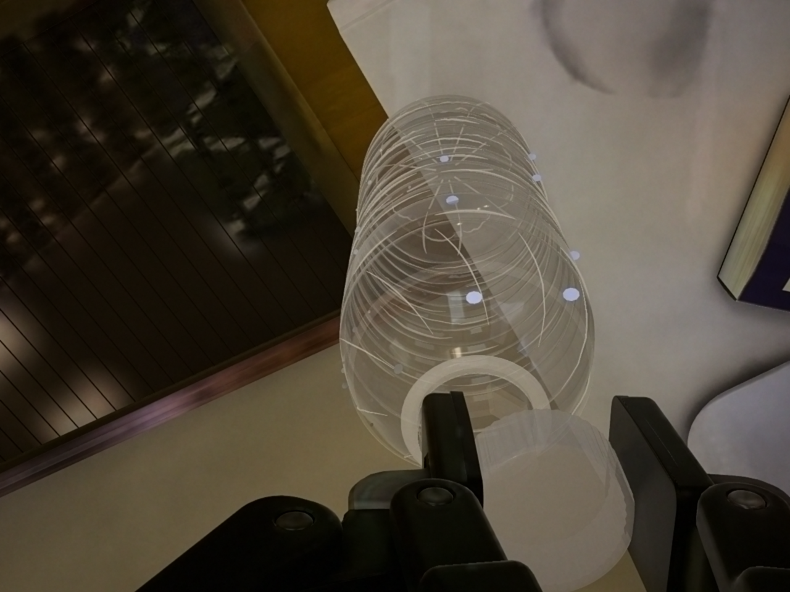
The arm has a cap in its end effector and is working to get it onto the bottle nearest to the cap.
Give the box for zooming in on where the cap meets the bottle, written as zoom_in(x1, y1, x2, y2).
zoom_in(310, 272, 630, 592)
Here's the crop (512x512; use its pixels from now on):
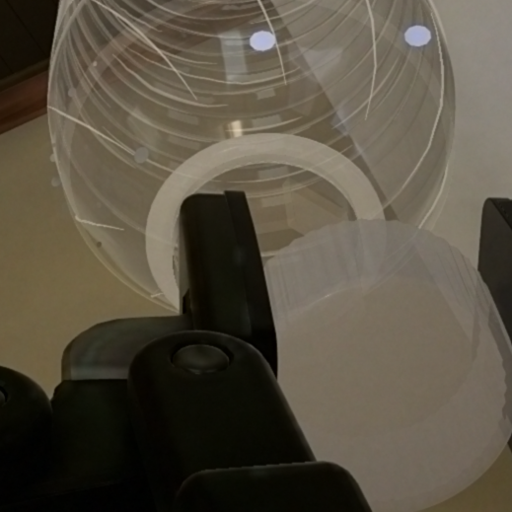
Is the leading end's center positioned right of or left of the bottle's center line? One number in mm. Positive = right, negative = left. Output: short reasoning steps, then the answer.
Leading end at (364, 336), bottle at (272, 298)
Gap along the axis ≈ 18.9 mm
Pushed straight on, it lands at (345, 242)
Its miss has a component of 80.9 px right
Scale that way ≈ 8.11 px/mm
Offset = 80.9 / 8.11 = 10.0 mm
Answer: 10.0
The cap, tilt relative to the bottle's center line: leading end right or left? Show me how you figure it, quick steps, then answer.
Leading end at (364, 336)
10 mm back along its center line: (378, 384)
If it were straight, that would be at (376, 395)
The difference has a component of 3.4 px right
At about 9.61 px/mm, that's 3.4 / 9.61 = 0.4 mm
Its back end leans asin(0.4 / 10) = 2° that way, so its leading end points left
Answer: left
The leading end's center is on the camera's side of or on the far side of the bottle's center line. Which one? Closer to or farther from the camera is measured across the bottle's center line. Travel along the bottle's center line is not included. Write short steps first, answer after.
Leading end at (364, 336), bottle at (272, 298)
Gap along the axis ≈ 18.9 mm
Pushed straight on, it lands at (345, 242)
Its miss has a component of 44.8 px towards the camera
Scale that way ≈ 6.72 px/mm
Offset = 44.8 / 6.72 = 6.7 mm
Answer: camera's side
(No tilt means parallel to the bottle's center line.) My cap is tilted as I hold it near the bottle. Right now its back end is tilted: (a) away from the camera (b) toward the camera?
b
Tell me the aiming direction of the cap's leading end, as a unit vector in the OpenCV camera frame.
[0.00, -0.31, 0.95]
